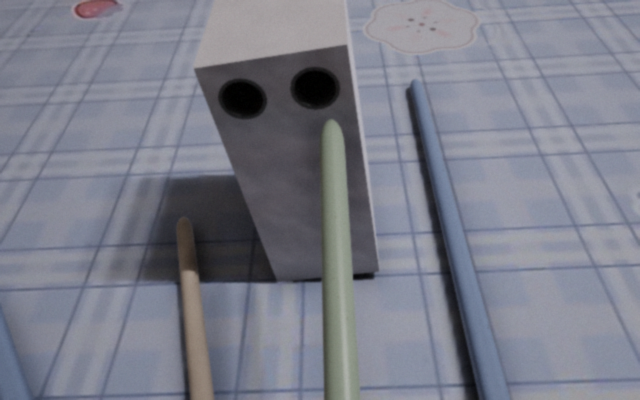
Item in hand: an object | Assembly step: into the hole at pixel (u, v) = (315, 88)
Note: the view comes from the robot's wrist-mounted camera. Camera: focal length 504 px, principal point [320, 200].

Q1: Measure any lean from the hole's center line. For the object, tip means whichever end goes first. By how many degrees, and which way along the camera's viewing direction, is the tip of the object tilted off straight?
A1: 14° toward the camera
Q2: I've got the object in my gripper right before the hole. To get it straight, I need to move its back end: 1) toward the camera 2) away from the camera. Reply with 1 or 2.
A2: 1
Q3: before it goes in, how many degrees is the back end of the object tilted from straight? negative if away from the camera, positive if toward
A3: -14°
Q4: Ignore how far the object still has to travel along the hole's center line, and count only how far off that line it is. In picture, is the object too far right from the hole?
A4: Yes
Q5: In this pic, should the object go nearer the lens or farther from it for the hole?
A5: Nearer
